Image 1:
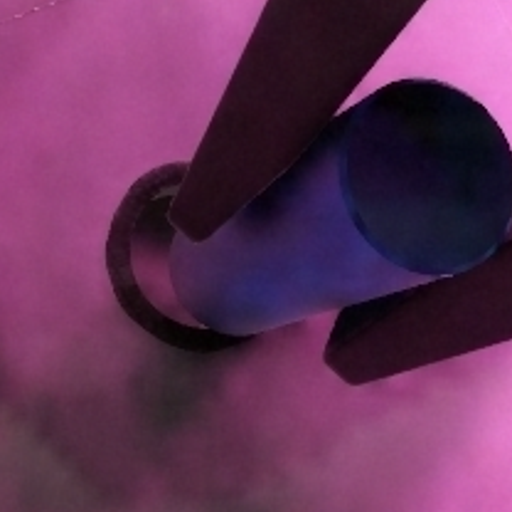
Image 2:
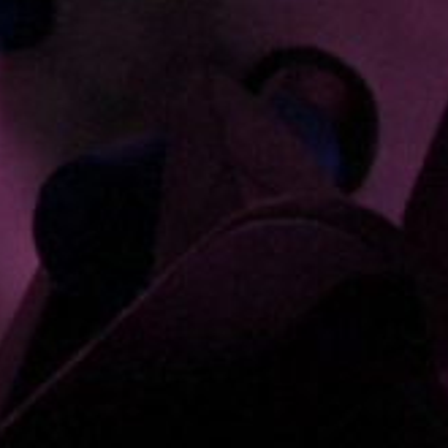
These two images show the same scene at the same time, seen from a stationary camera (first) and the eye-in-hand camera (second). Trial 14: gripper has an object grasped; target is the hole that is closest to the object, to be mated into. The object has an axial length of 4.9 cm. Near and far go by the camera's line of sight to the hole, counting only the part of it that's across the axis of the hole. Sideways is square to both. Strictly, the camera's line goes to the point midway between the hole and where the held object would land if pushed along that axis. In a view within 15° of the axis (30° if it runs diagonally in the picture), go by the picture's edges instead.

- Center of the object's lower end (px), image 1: x=237, y=265
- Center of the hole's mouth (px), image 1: x=205, y=253
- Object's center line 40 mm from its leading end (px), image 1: x=384, y=197
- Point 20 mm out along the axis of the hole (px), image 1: x=268, y=219
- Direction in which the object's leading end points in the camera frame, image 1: [-0.49, 0.19, 0.85]
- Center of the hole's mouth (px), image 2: x=305, y=126
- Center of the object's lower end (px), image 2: x=287, y=149
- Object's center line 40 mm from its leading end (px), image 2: x=138, y=213
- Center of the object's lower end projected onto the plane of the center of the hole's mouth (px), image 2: x=293, y=146
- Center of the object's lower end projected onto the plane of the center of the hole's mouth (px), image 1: x=231, y=268
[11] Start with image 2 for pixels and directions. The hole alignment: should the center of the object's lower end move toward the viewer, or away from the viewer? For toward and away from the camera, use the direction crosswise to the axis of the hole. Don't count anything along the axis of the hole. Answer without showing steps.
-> Toward
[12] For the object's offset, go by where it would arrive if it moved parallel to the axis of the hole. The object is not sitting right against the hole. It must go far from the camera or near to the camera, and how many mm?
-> Near to the camera, by 3 mm.
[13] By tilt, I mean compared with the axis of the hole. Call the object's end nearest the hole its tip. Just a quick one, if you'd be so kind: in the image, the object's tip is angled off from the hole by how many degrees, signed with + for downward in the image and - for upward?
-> +2°
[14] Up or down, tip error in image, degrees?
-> Down 2°
